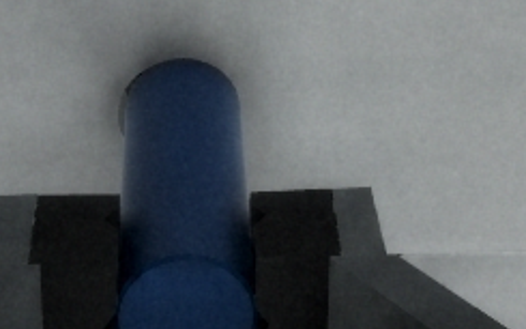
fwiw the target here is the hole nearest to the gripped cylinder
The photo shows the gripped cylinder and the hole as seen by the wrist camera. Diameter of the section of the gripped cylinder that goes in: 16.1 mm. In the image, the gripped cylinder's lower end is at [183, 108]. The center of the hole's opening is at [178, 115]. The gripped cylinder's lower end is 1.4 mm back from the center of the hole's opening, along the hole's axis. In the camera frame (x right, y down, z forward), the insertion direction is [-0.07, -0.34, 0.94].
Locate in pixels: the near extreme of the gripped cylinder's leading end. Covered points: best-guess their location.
[182, 56]
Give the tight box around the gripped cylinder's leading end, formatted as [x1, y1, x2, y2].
[125, 56, 239, 159]
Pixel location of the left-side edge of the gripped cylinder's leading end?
[125, 109]
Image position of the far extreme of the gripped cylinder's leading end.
[183, 159]
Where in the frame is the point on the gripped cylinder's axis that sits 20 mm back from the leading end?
[183, 180]
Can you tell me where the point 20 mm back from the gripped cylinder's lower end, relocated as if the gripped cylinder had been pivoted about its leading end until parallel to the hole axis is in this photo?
[183, 178]
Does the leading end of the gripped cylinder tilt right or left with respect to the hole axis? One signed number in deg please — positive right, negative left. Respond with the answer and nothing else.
0
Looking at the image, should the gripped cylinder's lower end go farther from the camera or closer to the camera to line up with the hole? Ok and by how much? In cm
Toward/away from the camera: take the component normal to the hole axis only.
0.18 cm farther
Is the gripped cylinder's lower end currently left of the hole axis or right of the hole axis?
right
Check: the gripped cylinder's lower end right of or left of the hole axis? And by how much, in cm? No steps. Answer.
0.06 cm right
